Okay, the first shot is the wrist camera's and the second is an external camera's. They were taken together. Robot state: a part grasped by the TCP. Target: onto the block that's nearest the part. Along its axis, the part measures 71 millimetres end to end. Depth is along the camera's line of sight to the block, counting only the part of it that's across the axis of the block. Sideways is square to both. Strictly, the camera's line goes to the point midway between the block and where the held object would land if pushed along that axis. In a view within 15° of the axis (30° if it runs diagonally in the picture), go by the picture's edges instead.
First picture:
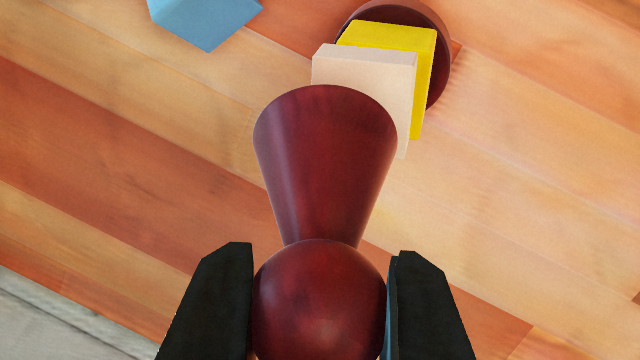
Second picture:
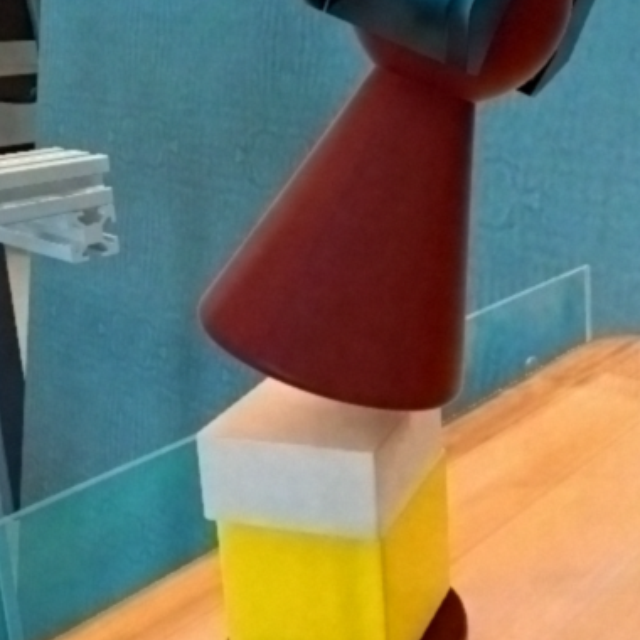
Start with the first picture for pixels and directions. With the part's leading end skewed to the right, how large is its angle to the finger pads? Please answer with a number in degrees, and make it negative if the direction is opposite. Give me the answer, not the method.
-1
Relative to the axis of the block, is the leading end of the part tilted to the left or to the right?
Left
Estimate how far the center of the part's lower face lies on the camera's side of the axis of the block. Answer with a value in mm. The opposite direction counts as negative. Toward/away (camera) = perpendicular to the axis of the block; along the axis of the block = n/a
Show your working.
The first picture: leading end at [325, 139], block at [359, 109]
The second picture: leading end at [331, 351], block at [325, 402]
Let g be the gap along the axis, d the offset away from the first picture's camera, and s the offset to the right in the first picture
s ≈ -4.8 mm
In the first picture it looks 11.2 mm out along the axis: 0.38 g + 0.93 d + 0.03 s = 11.2
In the second picture it looks 7.1 mm out along the axis: 0.91 g - 0.3 d + 0.27 s = 7.1
Solving: g = 11.7 mm, d = 7.4 mm
Answer: -7.4
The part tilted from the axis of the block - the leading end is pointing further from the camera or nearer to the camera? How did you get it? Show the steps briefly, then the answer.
Leading end at [325, 139]
50 mm back along its center line: [320, 293]
If it were straight, that would be at [276, 232]
The difference has a component of 45.6 px further from the camera
At about 3.8 px/mm, that's 45.6 / 3.8 = 12.0 mm
Its back end leans asin(12.0 / 50) = 14° that way, so its leading end points nearer to the camera
Answer: Nearer
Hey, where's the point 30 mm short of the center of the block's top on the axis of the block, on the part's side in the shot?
[339, 152]
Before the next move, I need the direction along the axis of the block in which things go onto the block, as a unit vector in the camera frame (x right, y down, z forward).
[0.21, -0.44, 0.87]
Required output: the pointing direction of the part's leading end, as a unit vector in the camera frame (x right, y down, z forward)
[0.03, -0.72, 0.69]
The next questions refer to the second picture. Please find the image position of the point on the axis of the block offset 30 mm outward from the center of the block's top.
[312, 216]
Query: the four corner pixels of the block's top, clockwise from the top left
[192, 433], [286, 360], [441, 374], [375, 453]
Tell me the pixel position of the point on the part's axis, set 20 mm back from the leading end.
[377, 224]
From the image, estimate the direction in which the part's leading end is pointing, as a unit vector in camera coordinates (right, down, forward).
[-0.35, 0.93, 0.13]
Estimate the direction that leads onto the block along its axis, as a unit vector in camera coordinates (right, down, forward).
[0.01, 0.97, 0.24]
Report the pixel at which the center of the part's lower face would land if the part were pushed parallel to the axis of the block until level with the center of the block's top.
[336, 425]
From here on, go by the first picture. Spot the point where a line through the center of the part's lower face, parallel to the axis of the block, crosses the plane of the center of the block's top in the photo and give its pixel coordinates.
[333, 123]
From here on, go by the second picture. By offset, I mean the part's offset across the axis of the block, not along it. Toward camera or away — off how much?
8.8 mm toward the camera.
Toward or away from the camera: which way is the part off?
Toward the camera
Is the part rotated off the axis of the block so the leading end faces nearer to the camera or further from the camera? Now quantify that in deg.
1 deg nearer
